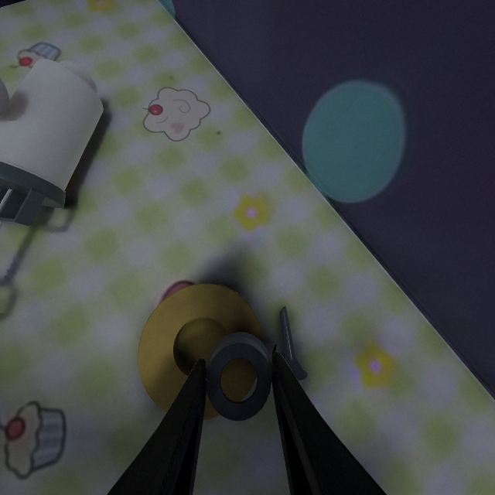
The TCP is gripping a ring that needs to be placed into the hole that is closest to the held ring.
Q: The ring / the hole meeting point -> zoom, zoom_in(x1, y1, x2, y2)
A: zoom_in(130, 270, 350, 490)
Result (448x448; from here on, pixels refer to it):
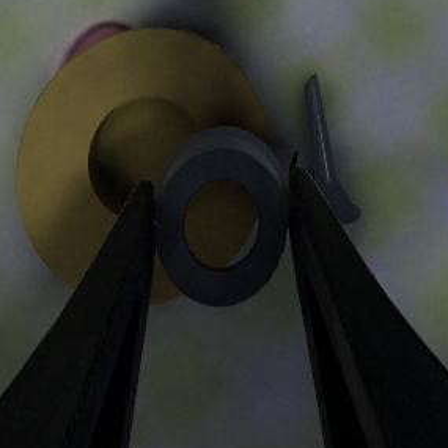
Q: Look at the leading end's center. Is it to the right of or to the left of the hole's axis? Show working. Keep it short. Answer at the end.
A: Leading end at (222, 199), hole at (146, 156)
Gap along the axis ≈ 20.6 mm
Pushed straight in, it lands at (221, 170)
Its miss has a component of 76.6 px to the right
Scale that way ≈ 3.03 px/mm
Offset = 76.6 / 3.03 = 25.3 mm
So: right
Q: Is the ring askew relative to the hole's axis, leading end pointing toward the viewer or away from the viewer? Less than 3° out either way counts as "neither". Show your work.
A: Leading end at (222, 199)
10 mm back along its center line: (221, 214)
If it were straight, that would be at (222, 219)
The difference has a component of 4.4 px toward the viewer
At about 4.7 px/mm, that's 4.4 / 4.7 = 0.9 mm
Its tail end leans asin(0.9 / 10) = 5° that way, so its leading end points away from the viewer
So: away
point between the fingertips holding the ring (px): (222, 189)
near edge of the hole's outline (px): (163, 97)
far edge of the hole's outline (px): (127, 219)
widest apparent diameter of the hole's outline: 127 px
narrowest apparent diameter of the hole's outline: 113 px
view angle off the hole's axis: 20°
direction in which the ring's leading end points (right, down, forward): [-0.04, 0.32, 0.95]
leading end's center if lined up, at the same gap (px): (130, 182)
